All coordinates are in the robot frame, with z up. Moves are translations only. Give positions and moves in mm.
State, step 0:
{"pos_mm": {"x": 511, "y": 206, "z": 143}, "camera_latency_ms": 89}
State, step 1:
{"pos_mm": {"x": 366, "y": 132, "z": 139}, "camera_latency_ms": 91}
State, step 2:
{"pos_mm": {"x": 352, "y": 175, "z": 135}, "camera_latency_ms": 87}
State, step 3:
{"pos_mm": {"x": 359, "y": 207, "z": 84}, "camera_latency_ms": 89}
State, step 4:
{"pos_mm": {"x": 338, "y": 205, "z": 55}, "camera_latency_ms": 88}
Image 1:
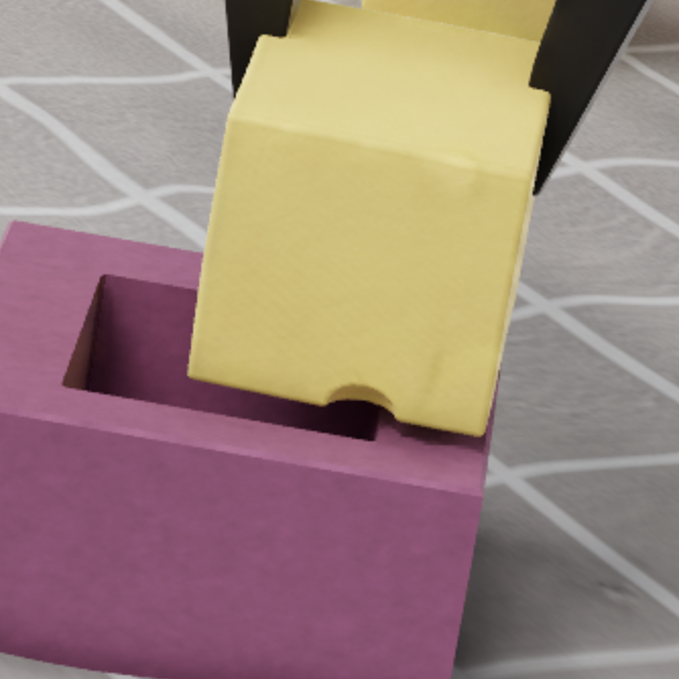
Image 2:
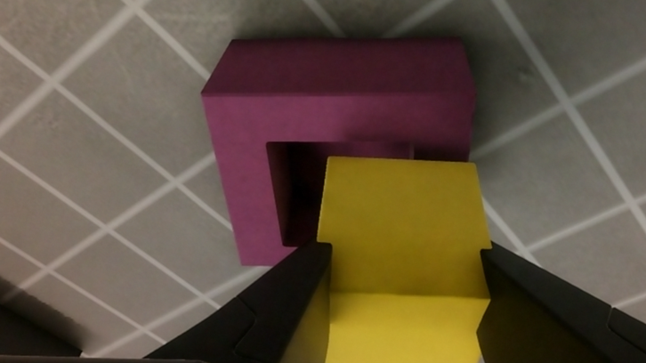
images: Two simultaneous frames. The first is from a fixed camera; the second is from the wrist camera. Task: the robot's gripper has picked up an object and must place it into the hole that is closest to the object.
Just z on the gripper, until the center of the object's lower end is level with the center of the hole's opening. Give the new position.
{"x": 338, "y": 205, "z": 51}
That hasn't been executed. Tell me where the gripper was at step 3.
{"x": 359, "y": 207, "z": 84}
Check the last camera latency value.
88 ms
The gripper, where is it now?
{"x": 338, "y": 205, "z": 55}
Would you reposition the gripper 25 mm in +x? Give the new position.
{"x": 363, "y": 205, "z": 55}
